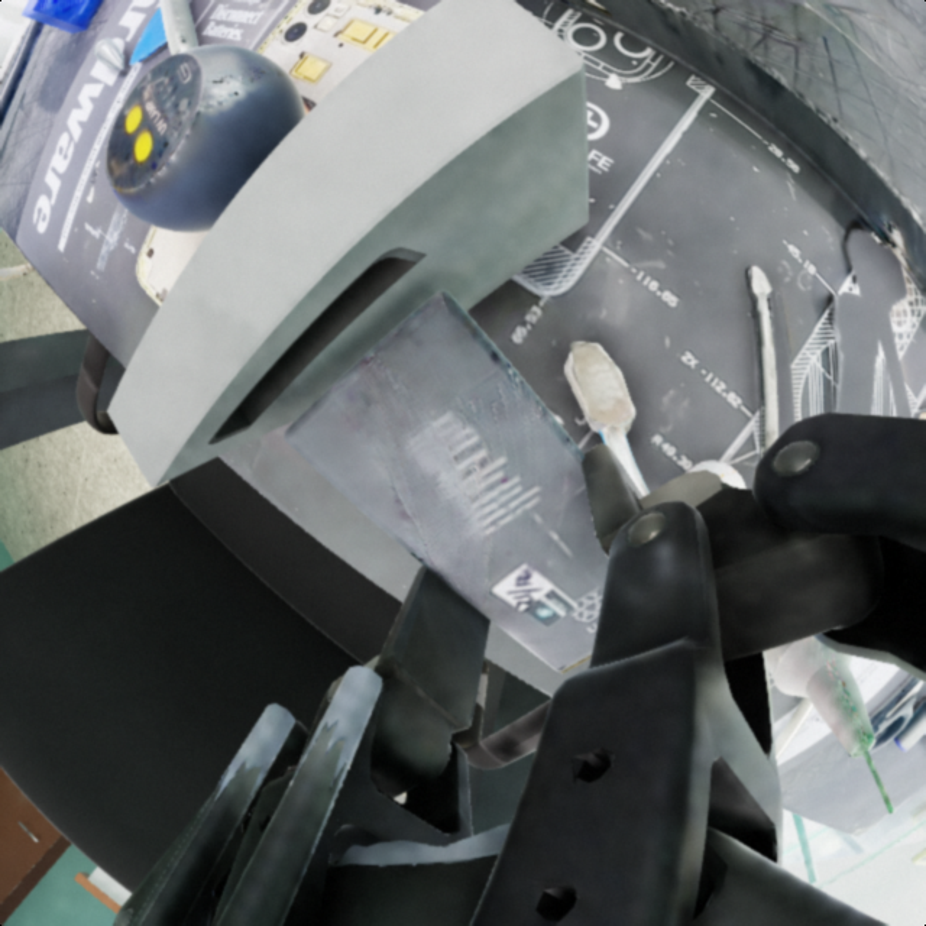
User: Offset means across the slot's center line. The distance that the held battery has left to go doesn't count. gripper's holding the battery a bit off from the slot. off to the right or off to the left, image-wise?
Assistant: to the right
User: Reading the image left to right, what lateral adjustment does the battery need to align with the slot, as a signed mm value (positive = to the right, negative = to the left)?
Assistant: -7.3 mm
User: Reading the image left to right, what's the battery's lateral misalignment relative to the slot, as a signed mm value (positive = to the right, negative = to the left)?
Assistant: +7.3 mm
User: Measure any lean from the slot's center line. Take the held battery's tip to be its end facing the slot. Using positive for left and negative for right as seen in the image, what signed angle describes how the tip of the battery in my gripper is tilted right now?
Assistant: 8°
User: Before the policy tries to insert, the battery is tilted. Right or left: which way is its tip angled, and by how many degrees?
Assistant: Left, 8 degrees
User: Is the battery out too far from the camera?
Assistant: Yes
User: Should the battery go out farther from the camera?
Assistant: No
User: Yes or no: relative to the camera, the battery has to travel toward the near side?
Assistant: Yes
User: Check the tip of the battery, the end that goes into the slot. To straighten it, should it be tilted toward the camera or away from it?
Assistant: Away from it
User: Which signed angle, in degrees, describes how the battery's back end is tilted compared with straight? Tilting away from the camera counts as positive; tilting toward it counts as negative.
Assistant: +12°
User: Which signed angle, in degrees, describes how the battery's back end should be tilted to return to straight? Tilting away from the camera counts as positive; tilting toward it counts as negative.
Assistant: -12°
